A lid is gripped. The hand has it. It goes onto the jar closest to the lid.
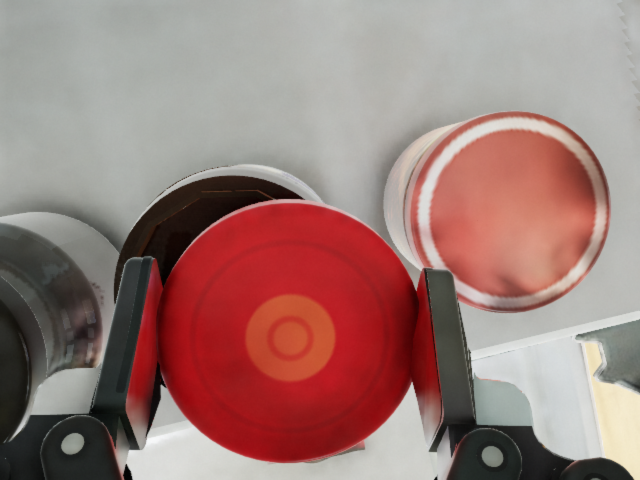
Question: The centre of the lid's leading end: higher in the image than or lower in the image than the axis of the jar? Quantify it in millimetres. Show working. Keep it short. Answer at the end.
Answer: Leading end at x=289, y=326, jar at x=231, y=300
Gap along the axis ≈ 5.1 mm
Pushed straight on, it lands at x=289, y=321
Its miss has a component of 21.7 px toward the bottom of the picture
Scale that way ≈ 3.8 px/mm
Offset = 21.7 / 3.8 = 5.7 mm
Answer: 5.7 mm lower
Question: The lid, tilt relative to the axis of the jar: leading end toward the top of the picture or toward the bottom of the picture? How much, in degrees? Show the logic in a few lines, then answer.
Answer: Leading end at x=289, y=326
10 mm back along its center line: x=290, y=337
If it were straight, that would be at x=289, y=336
The difference has a component of 0.9 px toward the bottom of the picture
At about 4.14 px/mm, that's 0.9 / 4.14 = 0.2 mm
Its rear end leans asin(0.2 / 10) = 1° that way, so its leading end points toward the top of the picture
Answer: 1° up
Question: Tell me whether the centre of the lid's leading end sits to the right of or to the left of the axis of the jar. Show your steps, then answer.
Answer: Leading end at x=289, y=326, jar at x=231, y=300
Gap along the axis ≈ 5.1 mm
Pushed straight on, it lands at x=289, y=321
Its miss has a component of 57.9 px to the right
Scale that way ≈ 3.88 px/mm
Offset = 57.9 / 3.88 = 14.9 mm
Answer: right
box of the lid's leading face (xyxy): [161, 199, 414, 446]
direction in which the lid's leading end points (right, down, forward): [-0.06, -0.13, 0.99]
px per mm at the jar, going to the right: 3.9
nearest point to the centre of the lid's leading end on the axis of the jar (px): x=229, y=304
